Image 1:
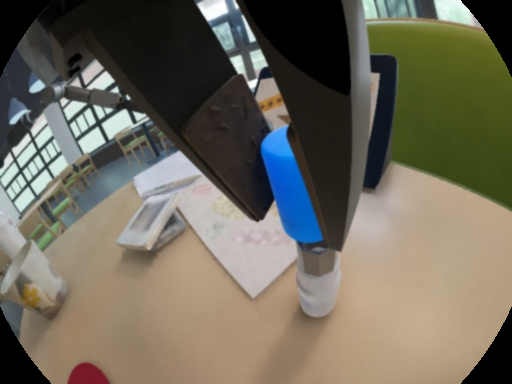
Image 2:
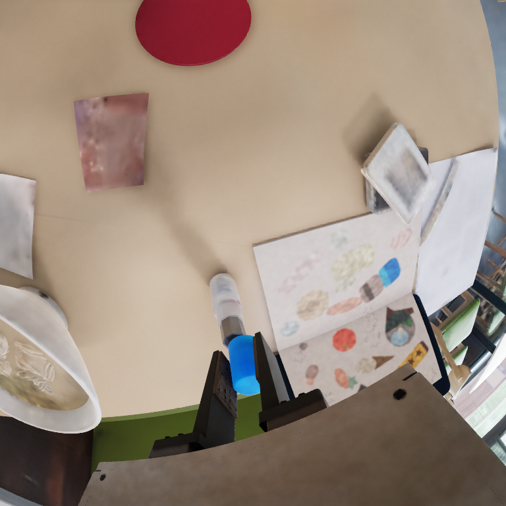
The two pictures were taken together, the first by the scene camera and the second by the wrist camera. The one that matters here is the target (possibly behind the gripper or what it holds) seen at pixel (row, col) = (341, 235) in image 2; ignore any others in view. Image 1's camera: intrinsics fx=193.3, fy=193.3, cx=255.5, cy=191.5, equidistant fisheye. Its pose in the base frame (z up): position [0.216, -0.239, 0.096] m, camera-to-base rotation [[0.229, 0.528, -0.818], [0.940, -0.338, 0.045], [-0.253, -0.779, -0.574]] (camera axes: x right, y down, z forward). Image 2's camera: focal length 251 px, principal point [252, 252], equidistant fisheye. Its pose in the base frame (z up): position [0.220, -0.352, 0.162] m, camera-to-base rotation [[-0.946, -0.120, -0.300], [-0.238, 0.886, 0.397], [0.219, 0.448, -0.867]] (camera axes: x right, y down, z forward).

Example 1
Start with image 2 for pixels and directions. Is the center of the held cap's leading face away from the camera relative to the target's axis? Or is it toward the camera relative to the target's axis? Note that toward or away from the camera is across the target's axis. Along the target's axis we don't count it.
Away
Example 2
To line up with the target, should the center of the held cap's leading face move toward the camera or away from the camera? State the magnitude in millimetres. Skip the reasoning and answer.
Toward, 1.9 mm
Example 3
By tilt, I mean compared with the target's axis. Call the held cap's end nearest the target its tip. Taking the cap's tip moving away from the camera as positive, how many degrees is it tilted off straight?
3°
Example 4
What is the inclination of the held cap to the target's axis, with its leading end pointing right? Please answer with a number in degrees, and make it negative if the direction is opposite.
3
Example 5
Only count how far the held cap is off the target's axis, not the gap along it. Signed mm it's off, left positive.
-5.7 mm
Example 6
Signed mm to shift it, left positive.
5.7 mm
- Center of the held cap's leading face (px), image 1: [310, 218]
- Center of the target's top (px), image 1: [317, 235]
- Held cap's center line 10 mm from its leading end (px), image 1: [308, 201]
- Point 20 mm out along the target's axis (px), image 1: [315, 199]
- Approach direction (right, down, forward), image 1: [0.25, 0.78, 0.57]
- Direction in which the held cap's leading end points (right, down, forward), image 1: [0.26, 0.73, 0.63]
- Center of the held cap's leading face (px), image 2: [244, 346]
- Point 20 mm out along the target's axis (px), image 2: [239, 361]
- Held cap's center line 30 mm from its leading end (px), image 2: [250, 377]
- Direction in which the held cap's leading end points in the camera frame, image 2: [-0.16, -0.41, 0.90]
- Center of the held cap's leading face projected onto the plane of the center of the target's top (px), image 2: [242, 341]
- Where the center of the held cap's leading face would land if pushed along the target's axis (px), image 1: [310, 226]
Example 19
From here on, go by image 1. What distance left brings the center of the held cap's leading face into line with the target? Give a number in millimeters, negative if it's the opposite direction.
-2.6
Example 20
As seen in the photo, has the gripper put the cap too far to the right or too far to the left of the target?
It has put it too far to the left.
